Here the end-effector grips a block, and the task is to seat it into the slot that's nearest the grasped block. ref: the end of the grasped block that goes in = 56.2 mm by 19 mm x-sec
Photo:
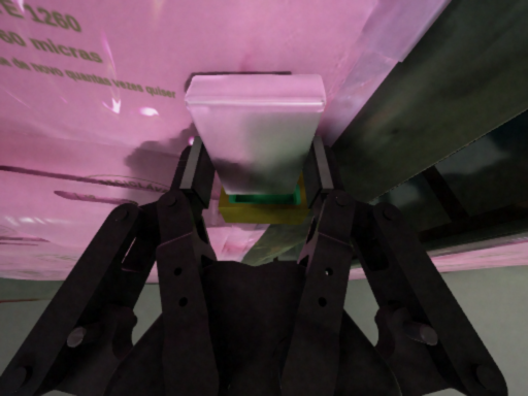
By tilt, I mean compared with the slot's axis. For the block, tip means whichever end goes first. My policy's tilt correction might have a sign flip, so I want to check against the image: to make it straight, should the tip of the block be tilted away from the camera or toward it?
The tip should be tilted toward the camera.
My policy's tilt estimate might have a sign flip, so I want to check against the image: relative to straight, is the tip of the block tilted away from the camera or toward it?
The tip is tilted away from the camera.
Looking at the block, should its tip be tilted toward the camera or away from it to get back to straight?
toward
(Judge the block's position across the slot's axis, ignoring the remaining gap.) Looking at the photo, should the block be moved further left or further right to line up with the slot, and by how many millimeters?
Further right, 4.6 mm
